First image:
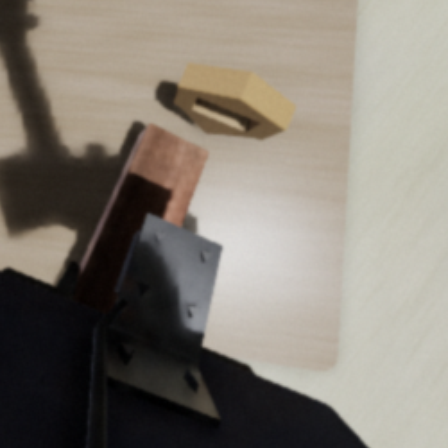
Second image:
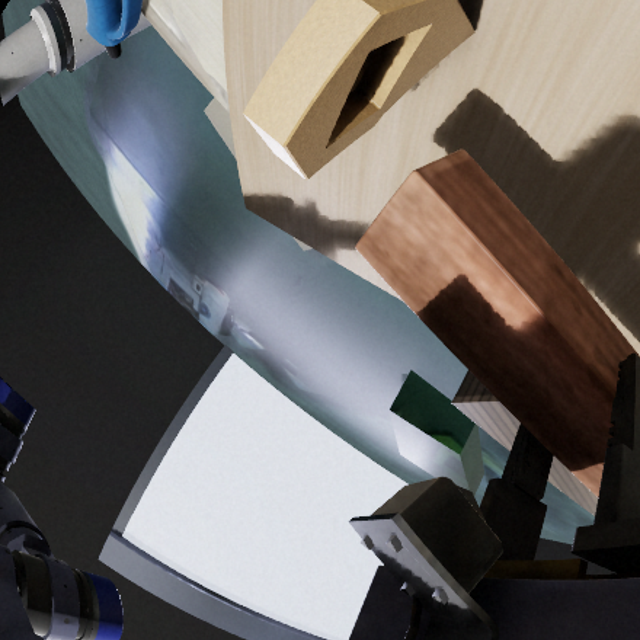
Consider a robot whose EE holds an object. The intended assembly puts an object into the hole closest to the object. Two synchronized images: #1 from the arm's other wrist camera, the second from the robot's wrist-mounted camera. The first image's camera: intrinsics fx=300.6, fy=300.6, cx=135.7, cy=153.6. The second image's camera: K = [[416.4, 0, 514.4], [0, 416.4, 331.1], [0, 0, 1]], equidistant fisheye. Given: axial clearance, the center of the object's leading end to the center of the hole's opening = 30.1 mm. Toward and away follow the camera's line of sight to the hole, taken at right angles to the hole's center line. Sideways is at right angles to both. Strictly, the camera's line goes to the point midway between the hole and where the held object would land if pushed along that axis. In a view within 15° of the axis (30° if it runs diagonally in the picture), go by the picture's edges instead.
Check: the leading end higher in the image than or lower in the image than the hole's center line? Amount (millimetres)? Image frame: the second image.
21 mm lower
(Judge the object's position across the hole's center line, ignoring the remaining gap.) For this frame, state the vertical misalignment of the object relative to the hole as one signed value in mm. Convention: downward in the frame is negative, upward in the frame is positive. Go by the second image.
-21 mm
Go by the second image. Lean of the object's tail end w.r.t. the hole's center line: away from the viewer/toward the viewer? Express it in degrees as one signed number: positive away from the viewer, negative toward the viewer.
-8
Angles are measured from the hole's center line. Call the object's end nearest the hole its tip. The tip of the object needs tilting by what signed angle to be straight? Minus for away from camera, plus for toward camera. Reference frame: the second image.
+8°
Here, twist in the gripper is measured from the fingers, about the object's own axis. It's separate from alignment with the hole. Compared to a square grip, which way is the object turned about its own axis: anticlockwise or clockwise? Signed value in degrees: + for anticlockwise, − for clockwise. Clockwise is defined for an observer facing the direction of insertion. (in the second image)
-2
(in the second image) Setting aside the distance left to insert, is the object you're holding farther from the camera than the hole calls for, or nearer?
Farther
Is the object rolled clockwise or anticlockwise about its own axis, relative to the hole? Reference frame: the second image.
clockwise
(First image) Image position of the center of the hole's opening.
[223, 115]
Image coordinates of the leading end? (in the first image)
[172, 142]
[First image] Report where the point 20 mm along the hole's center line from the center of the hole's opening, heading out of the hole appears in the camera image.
[211, 143]
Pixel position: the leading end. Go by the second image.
[406, 196]
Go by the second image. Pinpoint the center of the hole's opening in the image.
[375, 85]
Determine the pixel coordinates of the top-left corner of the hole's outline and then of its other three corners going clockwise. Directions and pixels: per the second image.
[369, 51], [433, 23], [380, 108], [324, 149]
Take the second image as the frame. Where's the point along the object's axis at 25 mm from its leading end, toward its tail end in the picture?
[456, 250]
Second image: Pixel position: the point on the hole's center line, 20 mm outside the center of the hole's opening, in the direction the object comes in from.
[423, 124]
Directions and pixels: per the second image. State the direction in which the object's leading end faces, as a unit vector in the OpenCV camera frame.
[-0.66, -0.72, -0.22]
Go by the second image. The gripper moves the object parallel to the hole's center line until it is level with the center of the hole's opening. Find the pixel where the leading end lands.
[340, 141]
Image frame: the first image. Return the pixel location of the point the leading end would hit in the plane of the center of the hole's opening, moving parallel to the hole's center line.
[191, 99]
